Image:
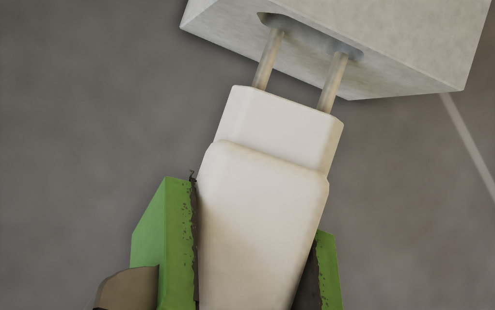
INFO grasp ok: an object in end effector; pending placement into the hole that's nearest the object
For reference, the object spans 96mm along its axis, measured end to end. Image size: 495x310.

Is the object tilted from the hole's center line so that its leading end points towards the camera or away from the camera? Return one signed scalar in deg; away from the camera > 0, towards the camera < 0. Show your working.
If it were straight, the object would be seen about 73° from end-on
It's seen about 73° from end-on
Its tail end leans 73 - 73 = 0°
Final answer: 0
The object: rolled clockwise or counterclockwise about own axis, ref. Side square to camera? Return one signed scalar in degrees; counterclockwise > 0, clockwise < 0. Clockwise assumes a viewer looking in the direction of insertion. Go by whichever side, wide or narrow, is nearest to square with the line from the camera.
-6
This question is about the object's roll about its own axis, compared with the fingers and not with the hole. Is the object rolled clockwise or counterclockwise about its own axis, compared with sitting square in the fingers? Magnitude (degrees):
16 deg counterclockwise
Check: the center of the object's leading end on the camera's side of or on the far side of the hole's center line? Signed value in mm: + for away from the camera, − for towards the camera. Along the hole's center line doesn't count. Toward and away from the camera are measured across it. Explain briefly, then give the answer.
Leading end at [309, 42], hole at [312, 37]
Gap along the axis ≈ 0.4 mm
Pushed straight in, it lands at [310, 41]
Its miss has a component of 4.0 px away from the camera
Scale that way ≈ 1.15 px/mm
Offset = 4.0 / 1.15 = 3.5 mm
Final answer: 3.5
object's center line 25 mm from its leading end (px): [279, 131]
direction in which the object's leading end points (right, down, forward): [0.32, -0.94, 0.06]
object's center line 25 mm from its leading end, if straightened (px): [280, 131]
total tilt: 0 deg
